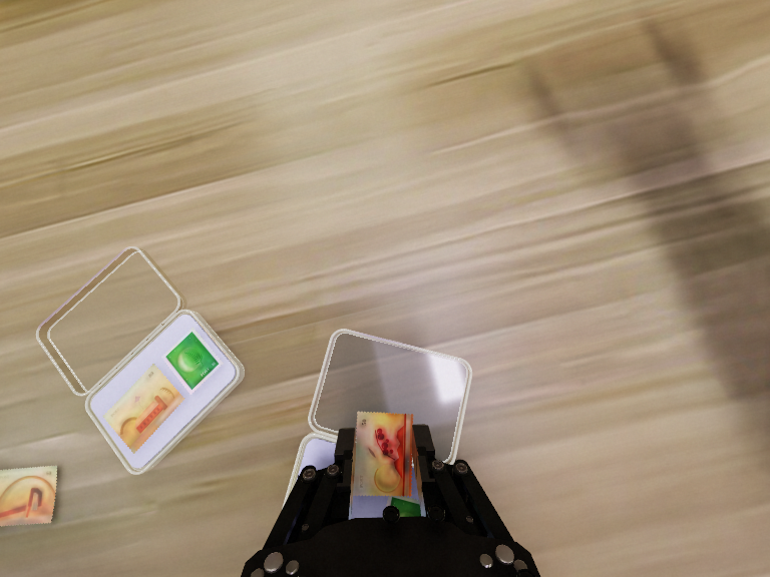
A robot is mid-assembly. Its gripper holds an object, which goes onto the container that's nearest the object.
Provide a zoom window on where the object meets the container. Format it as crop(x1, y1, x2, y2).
crop(140, 187, 530, 577)
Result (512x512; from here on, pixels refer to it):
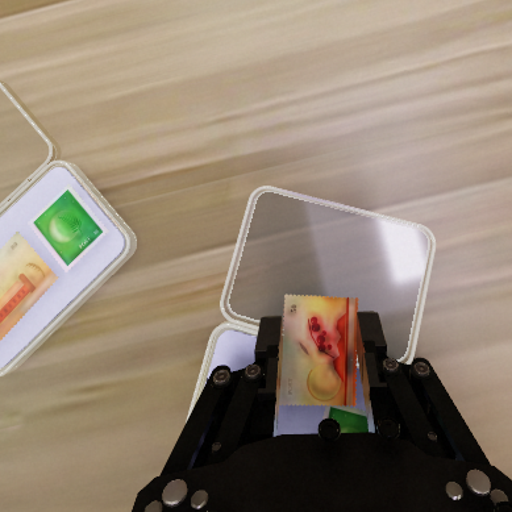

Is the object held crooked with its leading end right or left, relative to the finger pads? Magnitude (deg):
Unclear from this view: somewhere between 12° left and 48° right. A closer look or another angle would help.

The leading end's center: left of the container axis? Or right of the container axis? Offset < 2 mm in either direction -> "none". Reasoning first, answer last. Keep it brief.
Leading end at [319, 348], container at [309, 346]
Gap along the axis ≈ 2.4 mm
Pushed straight on, it lands at [319, 347]
Its miss has a component of 9.9 px right
Scale that way ≈ 2.51 px/mm
Offset = 9.9 / 2.51 = 3.9 mm
=> Right

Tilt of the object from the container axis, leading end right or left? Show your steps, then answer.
Leading end at [319, 348]
10 mm back along its center line: [320, 356]
If it were straight, that would be at [317, 356]
The difference has a component of 2.6 px right
At about 2.71 px/mm, that's 2.6 / 2.71 = 1.0 mm
Its back end leans asin(1.0 / 10) = 6° that way, so its leading end points left
=> Left

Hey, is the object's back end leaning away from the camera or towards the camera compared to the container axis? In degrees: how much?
Towards, 3°
